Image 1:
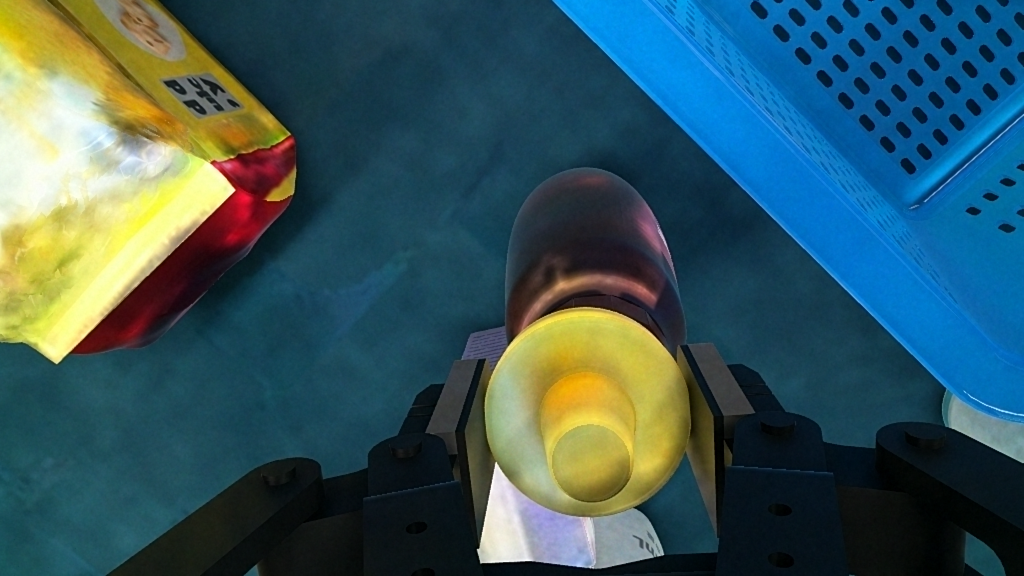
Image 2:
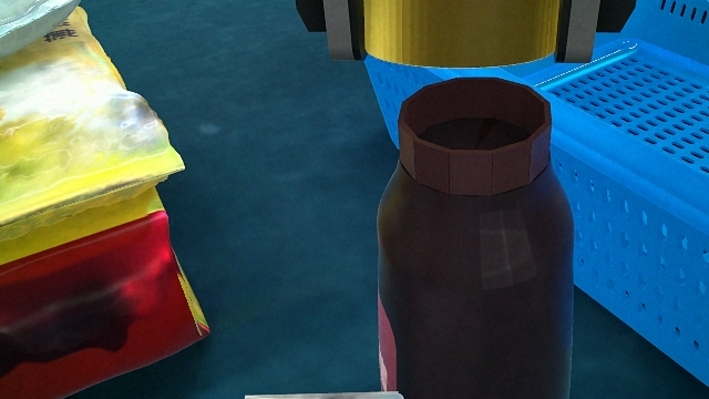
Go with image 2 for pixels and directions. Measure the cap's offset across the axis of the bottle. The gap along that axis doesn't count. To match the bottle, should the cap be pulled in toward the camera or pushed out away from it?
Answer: Pulled in
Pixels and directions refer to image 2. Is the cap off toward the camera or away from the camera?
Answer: away from the camera
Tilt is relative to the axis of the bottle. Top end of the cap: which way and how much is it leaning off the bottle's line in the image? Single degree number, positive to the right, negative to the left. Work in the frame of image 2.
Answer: 1.9°
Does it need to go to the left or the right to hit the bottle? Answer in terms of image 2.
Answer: right
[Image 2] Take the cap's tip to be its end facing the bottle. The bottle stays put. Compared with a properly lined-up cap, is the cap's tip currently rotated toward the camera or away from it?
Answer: The tip is rotated 13.9° toward the camera.
